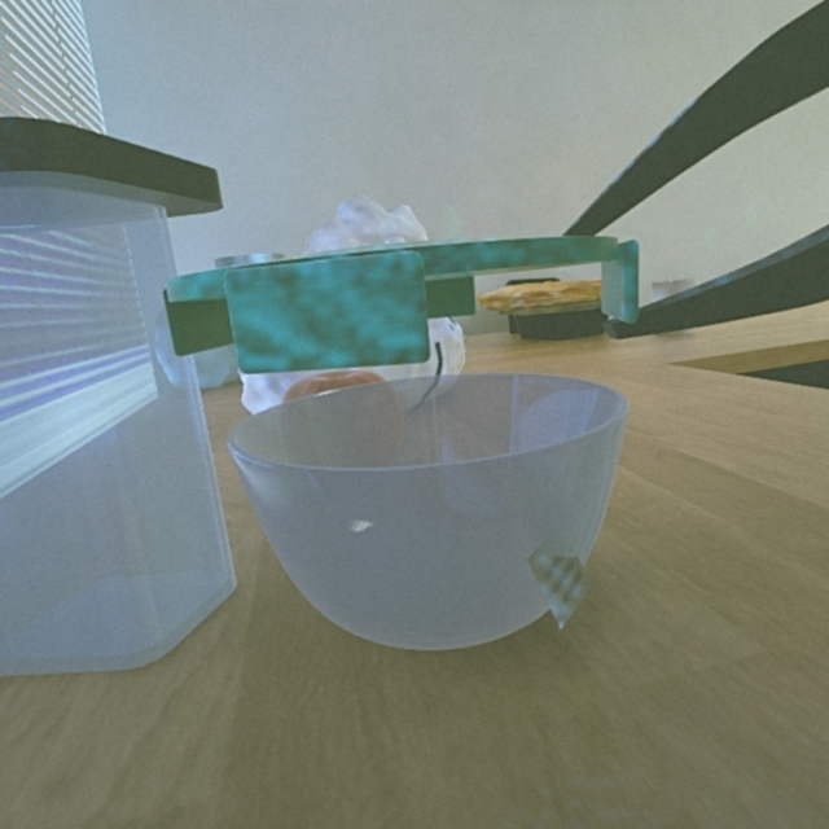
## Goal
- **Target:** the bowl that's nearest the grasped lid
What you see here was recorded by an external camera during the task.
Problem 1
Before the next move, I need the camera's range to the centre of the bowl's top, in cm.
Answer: 19.3 cm
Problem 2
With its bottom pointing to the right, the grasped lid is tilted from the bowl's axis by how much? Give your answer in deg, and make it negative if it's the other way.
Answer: 0
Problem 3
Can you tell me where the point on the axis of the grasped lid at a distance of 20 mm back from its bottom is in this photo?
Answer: [394, 276]
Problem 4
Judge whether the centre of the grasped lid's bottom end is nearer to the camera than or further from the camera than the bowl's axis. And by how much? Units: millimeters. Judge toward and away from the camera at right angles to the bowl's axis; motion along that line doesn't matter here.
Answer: Can't tell exactly from this view: probably between 8.0 mm nearer and 2.0 mm further. I'd look again from closer, or from another side.
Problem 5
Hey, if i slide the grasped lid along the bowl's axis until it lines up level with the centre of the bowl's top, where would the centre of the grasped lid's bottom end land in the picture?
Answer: [407, 408]
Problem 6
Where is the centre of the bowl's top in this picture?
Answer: [424, 406]
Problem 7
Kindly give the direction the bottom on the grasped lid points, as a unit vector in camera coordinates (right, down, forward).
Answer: [0.09, 0.97, 0.24]
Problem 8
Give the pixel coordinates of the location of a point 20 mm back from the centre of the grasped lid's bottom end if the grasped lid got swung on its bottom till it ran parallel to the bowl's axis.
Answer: [394, 276]
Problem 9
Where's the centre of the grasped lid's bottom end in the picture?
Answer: [400, 334]
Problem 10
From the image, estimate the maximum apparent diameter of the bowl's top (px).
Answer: 404
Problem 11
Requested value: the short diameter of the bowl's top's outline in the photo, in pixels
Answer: 90
